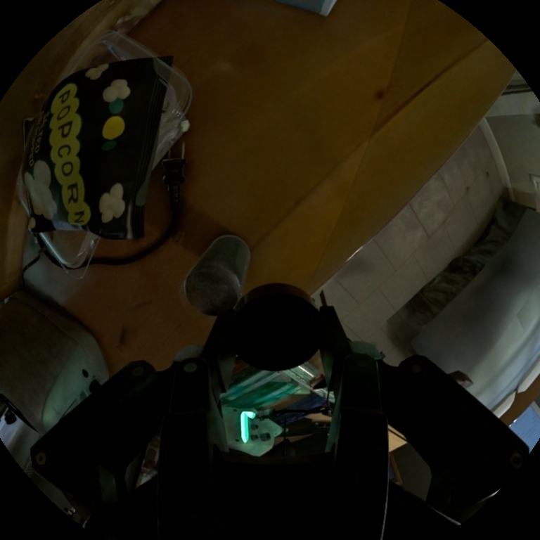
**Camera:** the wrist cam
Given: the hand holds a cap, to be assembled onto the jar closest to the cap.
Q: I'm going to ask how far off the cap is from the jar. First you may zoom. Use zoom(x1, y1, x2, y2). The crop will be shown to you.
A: zoom(140, 170, 410, 440)
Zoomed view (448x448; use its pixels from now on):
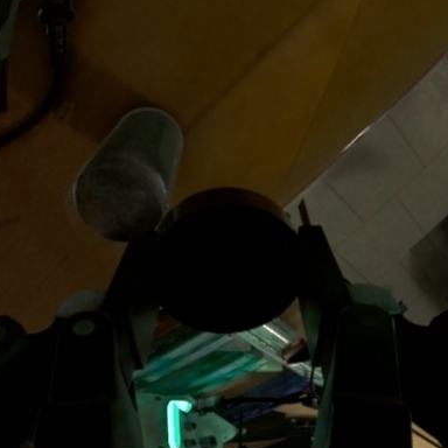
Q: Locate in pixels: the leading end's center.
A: [225, 253]
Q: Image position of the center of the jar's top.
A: [117, 204]
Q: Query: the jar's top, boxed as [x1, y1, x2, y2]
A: [75, 163, 162, 242]
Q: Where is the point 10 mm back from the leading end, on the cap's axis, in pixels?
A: [227, 272]
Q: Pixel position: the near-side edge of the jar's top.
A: [124, 163]
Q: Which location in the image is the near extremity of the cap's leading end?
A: [245, 188]
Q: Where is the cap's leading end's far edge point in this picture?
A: [208, 307]
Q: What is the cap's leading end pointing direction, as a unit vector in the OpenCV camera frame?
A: [-0.04, -0.31, 0.95]
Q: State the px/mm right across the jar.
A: 2.4
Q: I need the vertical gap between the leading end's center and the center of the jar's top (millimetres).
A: 35.5 mm
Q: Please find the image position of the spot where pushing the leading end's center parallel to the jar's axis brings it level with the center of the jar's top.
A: [222, 199]
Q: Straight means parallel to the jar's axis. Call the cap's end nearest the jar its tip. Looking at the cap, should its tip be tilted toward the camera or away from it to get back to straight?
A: toward
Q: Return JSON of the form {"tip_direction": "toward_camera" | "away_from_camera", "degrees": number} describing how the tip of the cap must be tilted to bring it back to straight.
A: {"tip_direction": "toward_camera", "degrees": 5}
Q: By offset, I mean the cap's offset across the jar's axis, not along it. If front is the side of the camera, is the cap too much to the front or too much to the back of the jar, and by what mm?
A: Too much to the front, 12.8 mm.
